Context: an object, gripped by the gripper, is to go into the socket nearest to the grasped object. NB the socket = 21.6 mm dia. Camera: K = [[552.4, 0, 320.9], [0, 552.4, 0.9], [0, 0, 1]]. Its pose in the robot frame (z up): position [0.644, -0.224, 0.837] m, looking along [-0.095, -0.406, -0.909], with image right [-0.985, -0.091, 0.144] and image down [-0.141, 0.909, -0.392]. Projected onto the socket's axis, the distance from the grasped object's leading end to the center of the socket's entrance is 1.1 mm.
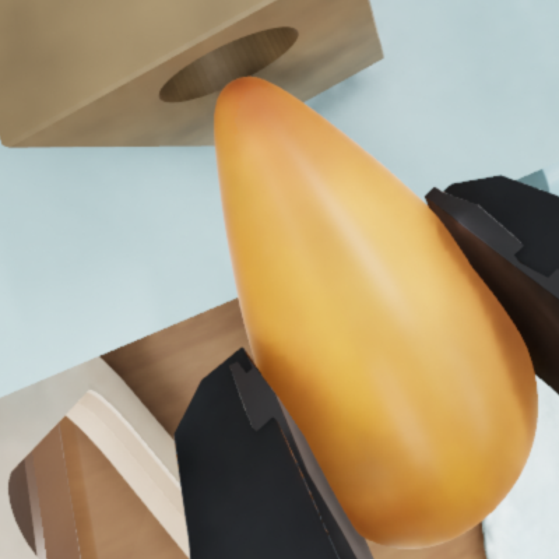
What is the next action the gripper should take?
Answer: Tilt the object's tail end 5 degrees left, pivoting on its leading end. Shift the object 1 mm right and 4 mm towards the camera. Then push it straight in.

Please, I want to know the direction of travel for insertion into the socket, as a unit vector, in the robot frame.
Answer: [0.54, -0.84, 0.00]

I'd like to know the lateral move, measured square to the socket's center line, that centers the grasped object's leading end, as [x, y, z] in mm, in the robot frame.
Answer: [-0.3, -0.2, 4.1]

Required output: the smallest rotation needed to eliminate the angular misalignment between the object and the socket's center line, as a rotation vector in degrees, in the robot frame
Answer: [-1, -1, -5]

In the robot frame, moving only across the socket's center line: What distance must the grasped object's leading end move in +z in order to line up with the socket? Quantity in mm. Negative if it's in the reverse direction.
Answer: 4
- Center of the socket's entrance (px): (231, 66)
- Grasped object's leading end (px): (232, 81)
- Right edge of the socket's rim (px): (298, 33)
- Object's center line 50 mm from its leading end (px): (428, 416)
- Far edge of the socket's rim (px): (238, 81)
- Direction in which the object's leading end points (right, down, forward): [-0.53, -0.80, 0.28]
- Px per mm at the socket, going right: 7.1
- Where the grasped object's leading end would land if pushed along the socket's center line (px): (229, 75)
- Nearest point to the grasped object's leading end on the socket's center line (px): (234, 72)
